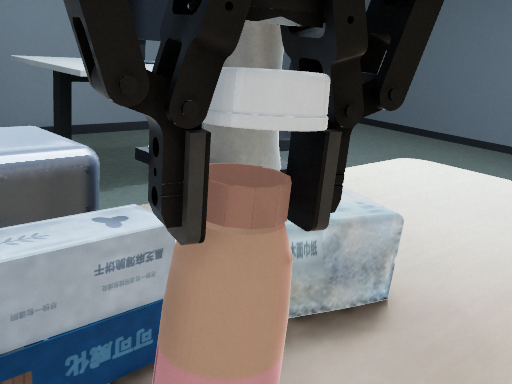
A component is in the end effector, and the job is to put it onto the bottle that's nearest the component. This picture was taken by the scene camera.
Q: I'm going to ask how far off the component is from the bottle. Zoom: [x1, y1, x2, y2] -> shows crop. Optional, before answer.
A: [180, 40, 400, 260]
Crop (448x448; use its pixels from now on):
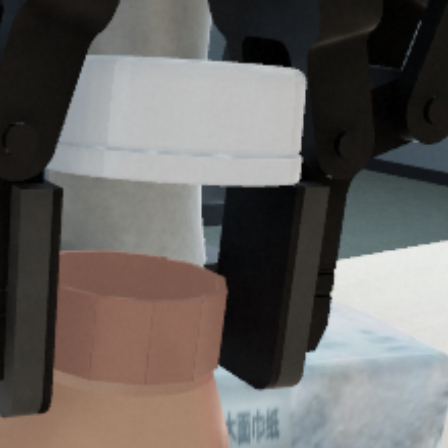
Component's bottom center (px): (171, 173)
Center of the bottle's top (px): (128, 272)
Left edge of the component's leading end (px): (43, 165)
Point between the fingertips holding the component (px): (139, 356)
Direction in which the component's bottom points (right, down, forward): [-0.06, 0.98, 0.19]
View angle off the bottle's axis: 76 degrees
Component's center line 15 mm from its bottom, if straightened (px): (180, 78)
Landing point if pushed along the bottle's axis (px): (159, 290)
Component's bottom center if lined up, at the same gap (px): (138, 161)
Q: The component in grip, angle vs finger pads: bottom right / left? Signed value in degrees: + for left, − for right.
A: 1
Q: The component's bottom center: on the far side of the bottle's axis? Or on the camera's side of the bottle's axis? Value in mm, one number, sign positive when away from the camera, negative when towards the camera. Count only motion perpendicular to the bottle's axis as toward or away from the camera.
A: -10.0
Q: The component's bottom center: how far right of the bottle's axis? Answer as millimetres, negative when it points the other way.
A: 5.6
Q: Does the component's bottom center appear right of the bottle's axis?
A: Yes
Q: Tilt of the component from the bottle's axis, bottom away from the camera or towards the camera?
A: Towards
